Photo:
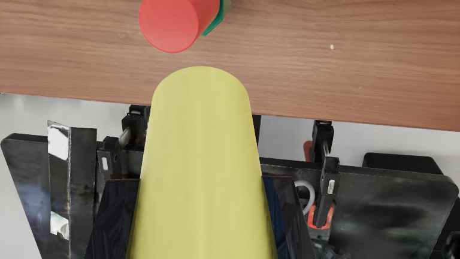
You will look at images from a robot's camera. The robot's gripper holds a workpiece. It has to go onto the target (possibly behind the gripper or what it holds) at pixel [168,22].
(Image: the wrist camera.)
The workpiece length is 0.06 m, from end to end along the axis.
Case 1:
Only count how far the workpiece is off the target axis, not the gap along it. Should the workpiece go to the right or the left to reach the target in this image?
The left
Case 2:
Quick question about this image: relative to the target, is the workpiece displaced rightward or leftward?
It's displaced rightward.
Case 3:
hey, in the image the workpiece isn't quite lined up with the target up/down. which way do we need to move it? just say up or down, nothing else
up
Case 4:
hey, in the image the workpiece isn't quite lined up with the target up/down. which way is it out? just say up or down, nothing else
down
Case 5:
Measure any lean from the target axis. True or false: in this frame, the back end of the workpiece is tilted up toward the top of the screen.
False
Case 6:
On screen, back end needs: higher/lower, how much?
Higher, 15°
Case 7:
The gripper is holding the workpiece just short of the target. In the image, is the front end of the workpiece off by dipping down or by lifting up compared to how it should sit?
up
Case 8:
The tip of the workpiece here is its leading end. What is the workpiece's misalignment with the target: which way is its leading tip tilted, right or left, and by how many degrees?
Left, 12 degrees
